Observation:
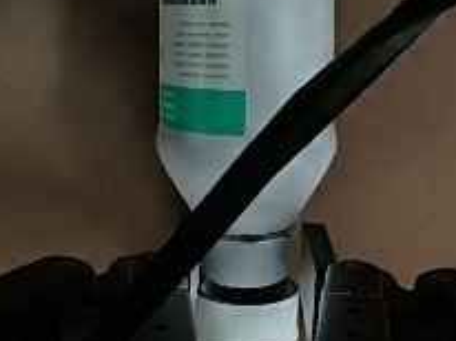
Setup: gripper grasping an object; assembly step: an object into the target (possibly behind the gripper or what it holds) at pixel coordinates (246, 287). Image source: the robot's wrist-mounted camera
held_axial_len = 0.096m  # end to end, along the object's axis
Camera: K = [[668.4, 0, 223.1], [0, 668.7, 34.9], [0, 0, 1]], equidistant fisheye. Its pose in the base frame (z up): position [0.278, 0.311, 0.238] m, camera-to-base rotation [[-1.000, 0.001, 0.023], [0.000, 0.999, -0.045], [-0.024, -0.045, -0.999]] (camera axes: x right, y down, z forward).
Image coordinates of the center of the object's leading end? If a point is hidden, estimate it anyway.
(245, 272)
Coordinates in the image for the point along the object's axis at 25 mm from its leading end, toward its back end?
(246, 187)
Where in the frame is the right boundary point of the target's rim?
(292, 287)
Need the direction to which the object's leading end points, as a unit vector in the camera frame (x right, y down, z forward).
[0.00, 1.00, 0.04]
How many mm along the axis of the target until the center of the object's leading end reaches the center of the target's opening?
5.7 mm
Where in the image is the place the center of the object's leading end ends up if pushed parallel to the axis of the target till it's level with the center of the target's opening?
(245, 291)
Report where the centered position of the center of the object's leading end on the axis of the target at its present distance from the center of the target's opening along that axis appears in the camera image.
(246, 269)
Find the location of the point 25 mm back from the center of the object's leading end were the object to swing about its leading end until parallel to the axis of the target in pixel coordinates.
(245, 186)
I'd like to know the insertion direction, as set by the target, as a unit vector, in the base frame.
[0.00, 1.00, 0.00]
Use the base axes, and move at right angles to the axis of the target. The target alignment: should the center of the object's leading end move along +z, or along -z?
-z
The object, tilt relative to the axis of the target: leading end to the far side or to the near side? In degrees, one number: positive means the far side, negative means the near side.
5
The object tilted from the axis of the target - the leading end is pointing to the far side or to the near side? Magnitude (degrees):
5° to the far side
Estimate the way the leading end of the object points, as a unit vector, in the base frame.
[0.00, 1.00, -0.08]
